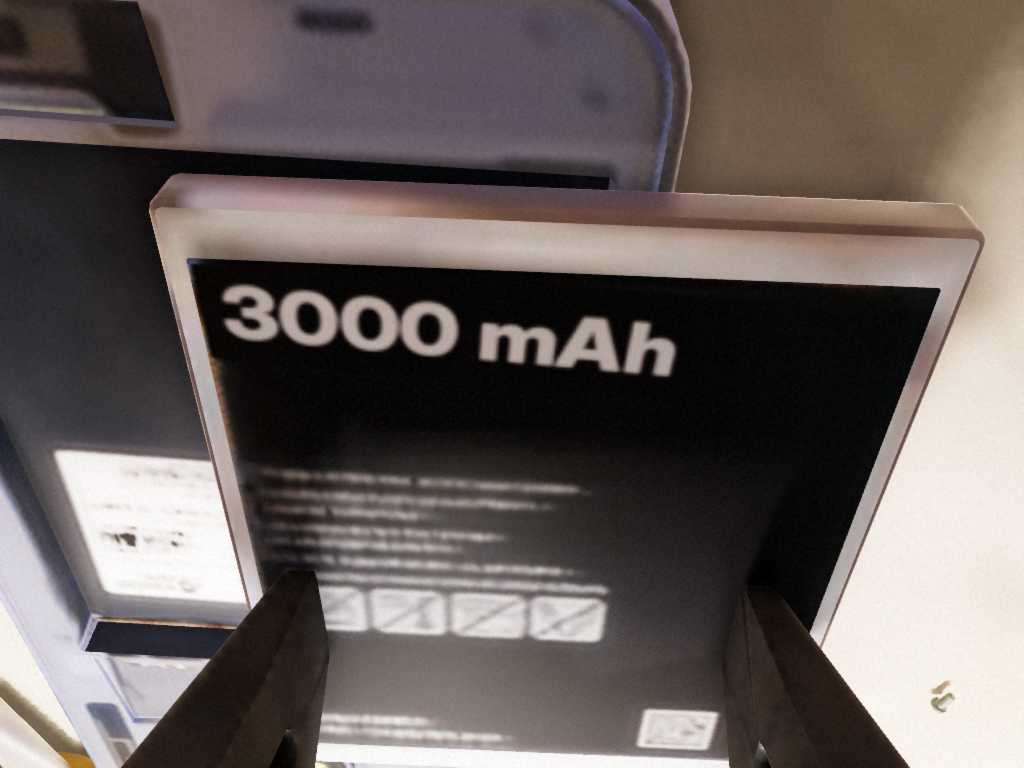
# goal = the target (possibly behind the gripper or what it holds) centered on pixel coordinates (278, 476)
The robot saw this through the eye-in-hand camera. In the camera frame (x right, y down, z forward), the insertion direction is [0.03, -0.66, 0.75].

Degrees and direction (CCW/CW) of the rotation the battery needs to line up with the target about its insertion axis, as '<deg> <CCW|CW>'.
2 CW

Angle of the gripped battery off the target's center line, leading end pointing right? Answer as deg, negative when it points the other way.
1

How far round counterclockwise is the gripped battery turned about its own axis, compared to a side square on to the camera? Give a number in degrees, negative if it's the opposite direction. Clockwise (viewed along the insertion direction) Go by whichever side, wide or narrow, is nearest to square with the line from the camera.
-2

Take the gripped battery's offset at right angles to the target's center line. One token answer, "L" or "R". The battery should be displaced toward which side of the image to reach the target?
L

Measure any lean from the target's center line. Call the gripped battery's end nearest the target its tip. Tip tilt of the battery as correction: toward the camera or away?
As correction, the tip should be tilted 4° toward the camera.
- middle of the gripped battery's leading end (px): [541, 532]
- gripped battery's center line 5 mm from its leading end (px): [541, 569]
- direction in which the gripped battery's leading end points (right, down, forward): [0.03, -0.62, 0.79]
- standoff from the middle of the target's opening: 7.0 mm
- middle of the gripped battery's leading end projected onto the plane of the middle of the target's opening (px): [541, 483]
